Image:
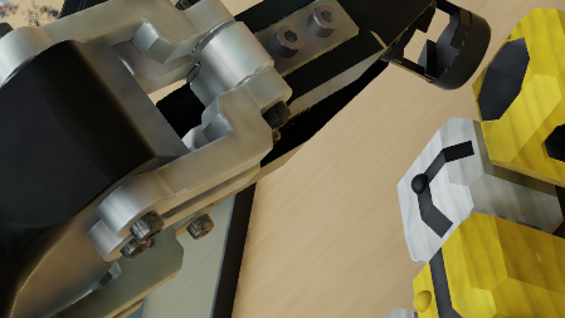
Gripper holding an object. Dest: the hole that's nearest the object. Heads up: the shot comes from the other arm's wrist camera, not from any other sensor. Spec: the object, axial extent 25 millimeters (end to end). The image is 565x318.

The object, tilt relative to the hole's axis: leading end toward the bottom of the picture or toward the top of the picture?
down
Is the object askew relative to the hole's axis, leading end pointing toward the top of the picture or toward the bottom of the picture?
down
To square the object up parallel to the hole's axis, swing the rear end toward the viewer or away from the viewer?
toward
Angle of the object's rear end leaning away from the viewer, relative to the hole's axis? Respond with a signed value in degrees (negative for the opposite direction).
6
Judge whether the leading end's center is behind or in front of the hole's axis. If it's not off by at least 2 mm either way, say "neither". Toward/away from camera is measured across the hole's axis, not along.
behind
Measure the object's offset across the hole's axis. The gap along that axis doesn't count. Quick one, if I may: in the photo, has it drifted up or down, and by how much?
Up, 2.1 mm
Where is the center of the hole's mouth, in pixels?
(502, 79)
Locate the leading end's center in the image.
(470, 57)
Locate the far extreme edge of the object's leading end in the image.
(458, 54)
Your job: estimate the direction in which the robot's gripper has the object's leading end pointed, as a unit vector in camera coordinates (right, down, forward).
[0.91, 0.40, 0.13]
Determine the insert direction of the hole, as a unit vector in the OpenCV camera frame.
[0.94, 0.26, 0.20]
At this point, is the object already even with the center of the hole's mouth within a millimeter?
no
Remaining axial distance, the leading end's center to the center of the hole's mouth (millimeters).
5.7 mm
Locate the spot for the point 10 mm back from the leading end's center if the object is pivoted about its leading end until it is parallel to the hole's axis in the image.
(429, 43)
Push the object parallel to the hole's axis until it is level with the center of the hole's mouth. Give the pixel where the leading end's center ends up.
(494, 65)
